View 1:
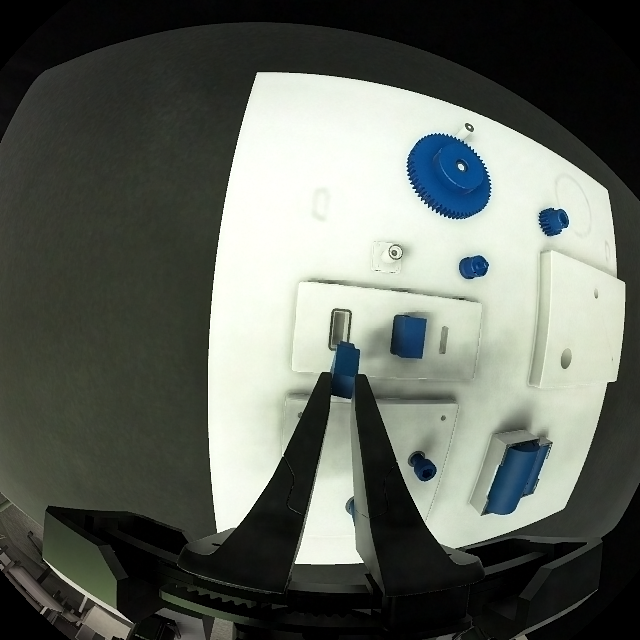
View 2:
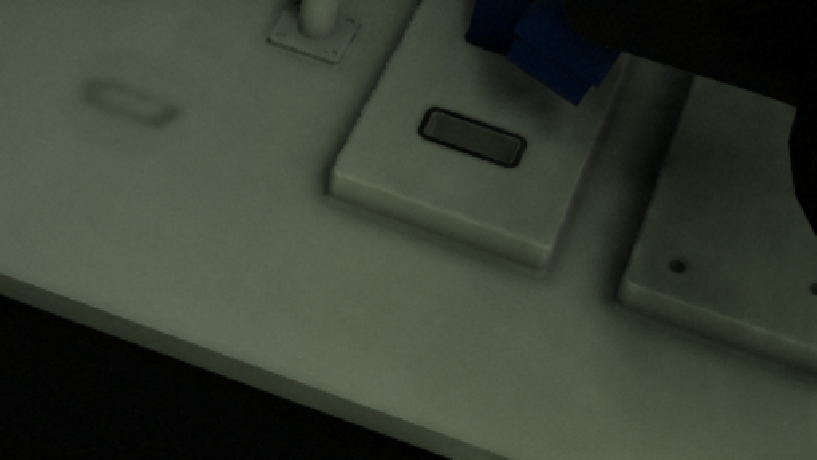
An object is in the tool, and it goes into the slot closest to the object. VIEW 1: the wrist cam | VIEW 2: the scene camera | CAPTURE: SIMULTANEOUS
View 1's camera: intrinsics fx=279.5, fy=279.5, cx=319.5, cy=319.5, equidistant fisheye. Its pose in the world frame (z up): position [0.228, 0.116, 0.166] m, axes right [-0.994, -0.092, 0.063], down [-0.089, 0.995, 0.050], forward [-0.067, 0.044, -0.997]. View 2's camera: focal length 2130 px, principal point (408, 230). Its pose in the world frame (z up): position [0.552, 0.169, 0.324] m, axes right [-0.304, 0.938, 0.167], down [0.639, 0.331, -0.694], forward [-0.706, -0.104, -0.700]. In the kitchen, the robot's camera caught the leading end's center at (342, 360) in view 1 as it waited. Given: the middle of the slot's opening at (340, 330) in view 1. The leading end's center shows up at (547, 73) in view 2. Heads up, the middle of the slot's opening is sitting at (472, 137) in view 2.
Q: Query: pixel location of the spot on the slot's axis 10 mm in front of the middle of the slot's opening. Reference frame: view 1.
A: (342, 331)
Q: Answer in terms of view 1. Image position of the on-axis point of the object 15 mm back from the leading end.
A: (342, 374)
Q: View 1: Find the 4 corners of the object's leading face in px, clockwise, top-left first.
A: (340, 340), (354, 343), (344, 378), (330, 375)
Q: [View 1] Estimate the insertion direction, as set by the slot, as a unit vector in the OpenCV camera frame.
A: [-0.06, -0.05, 1.00]
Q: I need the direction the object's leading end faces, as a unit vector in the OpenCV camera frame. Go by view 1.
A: [0.07, -0.25, 0.96]
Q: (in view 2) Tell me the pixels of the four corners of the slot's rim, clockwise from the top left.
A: (435, 112), (519, 141), (510, 162), (425, 133)
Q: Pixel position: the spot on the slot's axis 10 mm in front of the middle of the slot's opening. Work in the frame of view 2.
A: (481, 103)
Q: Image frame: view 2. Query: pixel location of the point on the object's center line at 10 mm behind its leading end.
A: (565, 44)
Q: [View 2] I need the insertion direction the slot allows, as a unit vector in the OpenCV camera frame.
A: [-0.17, 0.69, 0.70]
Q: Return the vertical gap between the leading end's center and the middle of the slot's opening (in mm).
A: 25 mm
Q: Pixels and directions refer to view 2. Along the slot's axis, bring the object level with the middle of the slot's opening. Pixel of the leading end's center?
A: (522, 158)
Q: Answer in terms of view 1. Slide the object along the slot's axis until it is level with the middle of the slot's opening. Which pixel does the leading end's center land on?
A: (335, 351)
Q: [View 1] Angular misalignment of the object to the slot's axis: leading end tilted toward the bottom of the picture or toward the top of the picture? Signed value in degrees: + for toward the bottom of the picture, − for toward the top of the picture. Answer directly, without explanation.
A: -12
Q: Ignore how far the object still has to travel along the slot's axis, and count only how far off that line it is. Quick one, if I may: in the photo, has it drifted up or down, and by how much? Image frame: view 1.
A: Down, 12 mm
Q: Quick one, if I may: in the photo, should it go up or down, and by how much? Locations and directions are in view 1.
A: Up, 12 mm
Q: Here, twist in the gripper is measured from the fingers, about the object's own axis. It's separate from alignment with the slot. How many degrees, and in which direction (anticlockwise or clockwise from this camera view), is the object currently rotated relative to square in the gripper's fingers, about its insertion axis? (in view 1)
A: 10°, clockwise
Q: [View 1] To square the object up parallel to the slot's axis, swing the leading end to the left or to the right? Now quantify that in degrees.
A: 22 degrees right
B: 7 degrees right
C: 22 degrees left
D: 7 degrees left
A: D
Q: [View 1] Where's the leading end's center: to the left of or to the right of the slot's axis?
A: left
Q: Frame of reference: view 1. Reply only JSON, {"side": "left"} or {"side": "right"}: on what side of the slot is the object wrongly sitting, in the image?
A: {"side": "left"}
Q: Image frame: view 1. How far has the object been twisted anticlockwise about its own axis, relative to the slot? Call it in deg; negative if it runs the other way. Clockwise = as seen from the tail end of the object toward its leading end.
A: -8
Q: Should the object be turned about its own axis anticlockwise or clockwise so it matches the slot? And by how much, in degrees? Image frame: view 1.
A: anticlockwise, 8 degrees
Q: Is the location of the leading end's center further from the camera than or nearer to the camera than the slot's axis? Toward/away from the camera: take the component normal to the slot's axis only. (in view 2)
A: nearer
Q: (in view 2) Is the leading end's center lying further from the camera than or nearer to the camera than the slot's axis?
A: nearer
